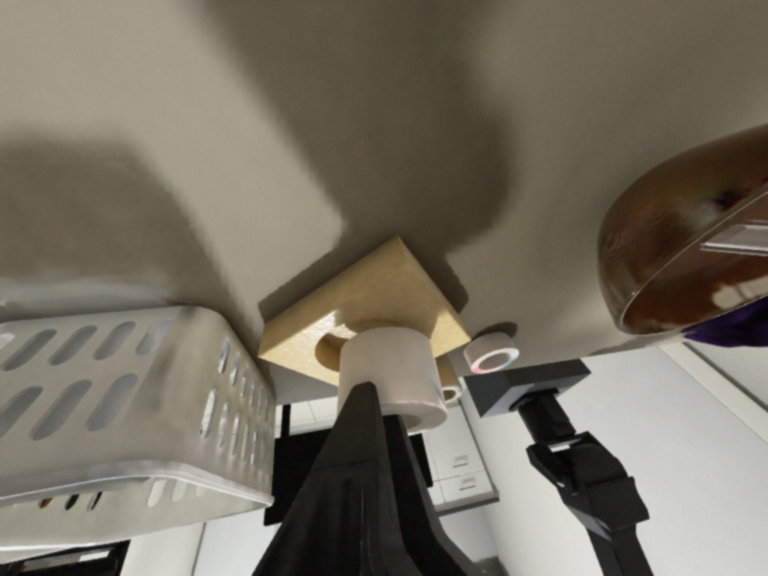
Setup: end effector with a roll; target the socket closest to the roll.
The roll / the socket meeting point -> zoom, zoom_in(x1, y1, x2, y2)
zoom_in(200, 280, 460, 540)
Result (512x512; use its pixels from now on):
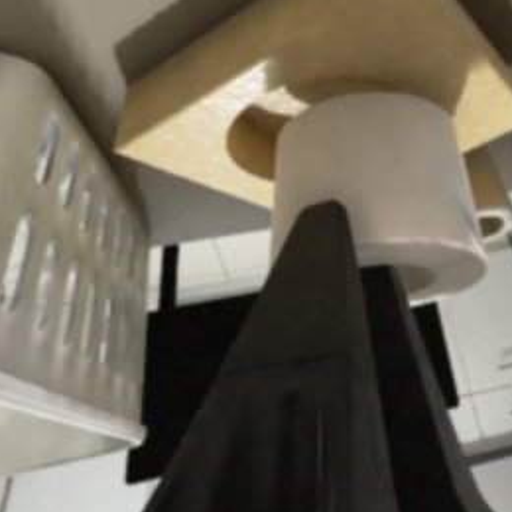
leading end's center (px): [367, 144]
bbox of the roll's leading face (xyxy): [277, 92, 456, 185]
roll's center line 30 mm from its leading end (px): [375, 237]
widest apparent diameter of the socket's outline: 197 px
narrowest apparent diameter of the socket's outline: 104 px
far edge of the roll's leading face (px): [372, 184]
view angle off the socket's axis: 59 degrees
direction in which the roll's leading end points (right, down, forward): [-0.07, -0.71, 0.70]
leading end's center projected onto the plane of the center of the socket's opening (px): [365, 136]
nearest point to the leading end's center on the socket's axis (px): [327, 145]
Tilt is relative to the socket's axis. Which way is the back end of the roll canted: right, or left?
It's canted left.
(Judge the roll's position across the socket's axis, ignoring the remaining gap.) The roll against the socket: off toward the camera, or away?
away
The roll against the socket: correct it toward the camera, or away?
toward the camera
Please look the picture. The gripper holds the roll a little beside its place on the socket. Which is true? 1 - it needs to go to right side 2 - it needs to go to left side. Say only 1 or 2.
2
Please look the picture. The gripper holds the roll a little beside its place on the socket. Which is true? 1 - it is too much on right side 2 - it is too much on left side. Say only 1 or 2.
1
